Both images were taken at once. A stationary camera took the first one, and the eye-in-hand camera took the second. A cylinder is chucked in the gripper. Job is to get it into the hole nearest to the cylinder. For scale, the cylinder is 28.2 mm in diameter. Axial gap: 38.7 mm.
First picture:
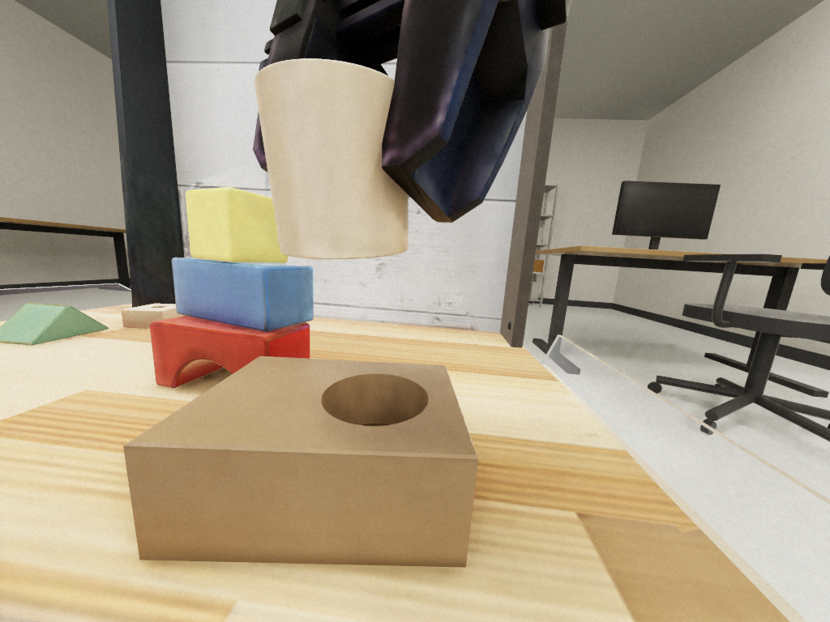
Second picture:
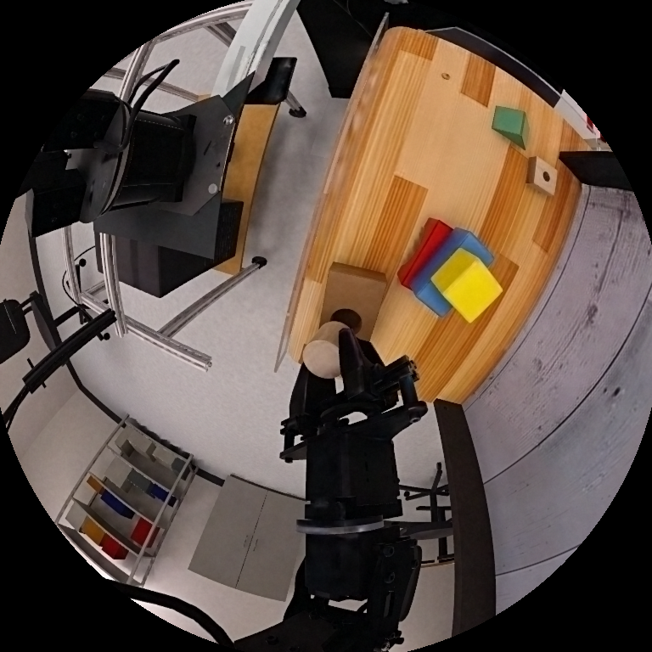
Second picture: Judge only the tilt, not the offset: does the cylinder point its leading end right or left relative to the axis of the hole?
Right

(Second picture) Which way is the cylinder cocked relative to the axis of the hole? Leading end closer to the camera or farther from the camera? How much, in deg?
Farther, 4°

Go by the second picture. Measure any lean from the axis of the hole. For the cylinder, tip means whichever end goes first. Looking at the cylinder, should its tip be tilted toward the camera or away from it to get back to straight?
toward

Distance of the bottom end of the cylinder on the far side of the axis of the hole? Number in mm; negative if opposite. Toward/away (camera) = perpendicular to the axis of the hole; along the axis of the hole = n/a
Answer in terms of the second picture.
-8

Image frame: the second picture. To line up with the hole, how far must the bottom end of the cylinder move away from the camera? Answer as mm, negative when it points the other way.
+8
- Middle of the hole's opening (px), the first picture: (376, 395)
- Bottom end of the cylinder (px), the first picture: (347, 249)
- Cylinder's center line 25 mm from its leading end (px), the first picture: (338, 123)
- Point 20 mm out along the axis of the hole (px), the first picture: (379, 324)
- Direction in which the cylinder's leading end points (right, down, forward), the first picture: [-0.01, 0.94, 0.34]
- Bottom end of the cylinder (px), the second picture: (336, 338)
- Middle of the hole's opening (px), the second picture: (345, 323)
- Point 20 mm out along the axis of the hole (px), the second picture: (343, 335)
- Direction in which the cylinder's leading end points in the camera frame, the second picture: [0.30, -0.40, 0.86]
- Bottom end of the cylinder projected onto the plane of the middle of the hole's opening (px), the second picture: (341, 314)
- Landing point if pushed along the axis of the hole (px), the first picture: (344, 403)

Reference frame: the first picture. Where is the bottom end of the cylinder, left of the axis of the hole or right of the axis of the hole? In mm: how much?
Left, 8 mm

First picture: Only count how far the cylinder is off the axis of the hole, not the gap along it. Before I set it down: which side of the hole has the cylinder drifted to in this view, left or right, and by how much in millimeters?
Left, 8 millimeters
